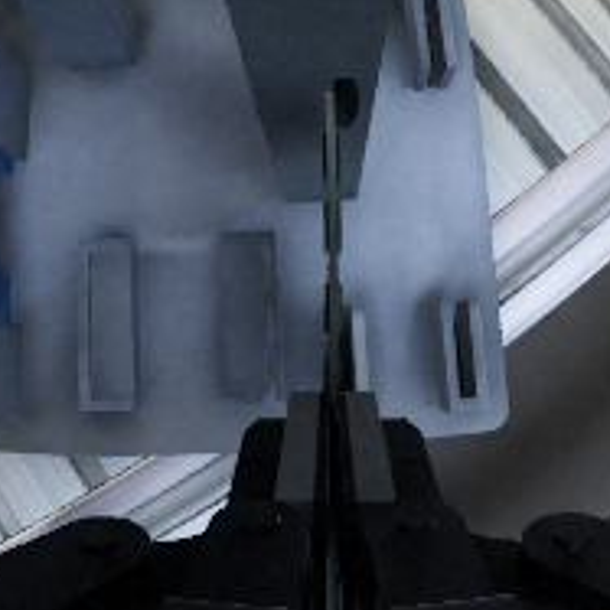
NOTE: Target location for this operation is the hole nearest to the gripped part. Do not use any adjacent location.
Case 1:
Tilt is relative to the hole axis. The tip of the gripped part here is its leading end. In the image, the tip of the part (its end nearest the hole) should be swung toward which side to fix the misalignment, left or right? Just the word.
left

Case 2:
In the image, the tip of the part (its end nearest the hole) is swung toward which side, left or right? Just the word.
right

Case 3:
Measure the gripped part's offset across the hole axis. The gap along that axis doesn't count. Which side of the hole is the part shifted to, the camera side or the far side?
The camera side, 7 mm.

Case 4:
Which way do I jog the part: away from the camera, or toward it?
away
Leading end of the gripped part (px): [329, 113]
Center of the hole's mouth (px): [344, 105]

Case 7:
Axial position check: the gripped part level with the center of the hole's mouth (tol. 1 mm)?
No
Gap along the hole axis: 4 mm
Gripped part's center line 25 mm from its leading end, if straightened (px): [337, 239]
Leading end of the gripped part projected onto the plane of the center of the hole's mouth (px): [328, 95]
